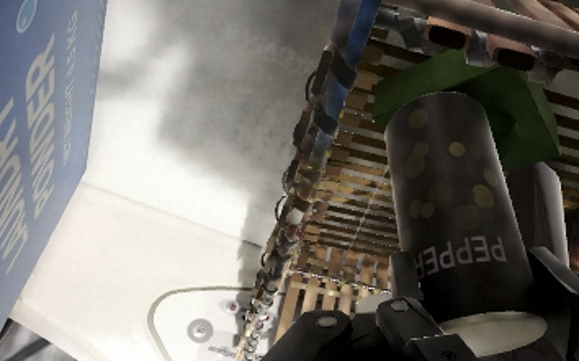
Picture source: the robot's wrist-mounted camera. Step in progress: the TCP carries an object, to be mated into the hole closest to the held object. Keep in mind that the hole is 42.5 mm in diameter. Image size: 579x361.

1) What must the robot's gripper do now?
Swing the object's back end 12 degrees left and 3 degrees to the near side, pivoting on its leading end. Move the object 15 mm right and 17 mm to the far side. Then slide it straight in.
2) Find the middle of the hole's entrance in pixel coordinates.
(469, 137)
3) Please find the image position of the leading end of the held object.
(434, 125)
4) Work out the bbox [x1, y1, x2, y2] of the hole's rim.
[421, 102, 520, 167]
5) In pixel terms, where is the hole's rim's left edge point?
(421, 138)
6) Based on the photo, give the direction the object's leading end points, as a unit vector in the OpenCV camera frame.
[-0.09, -0.86, 0.50]
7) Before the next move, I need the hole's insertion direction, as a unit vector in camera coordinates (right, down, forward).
[0.12, -0.84, 0.52]
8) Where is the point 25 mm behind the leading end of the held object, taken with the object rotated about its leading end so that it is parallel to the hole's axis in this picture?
(431, 173)
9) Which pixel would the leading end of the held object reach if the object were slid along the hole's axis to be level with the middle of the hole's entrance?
(434, 109)
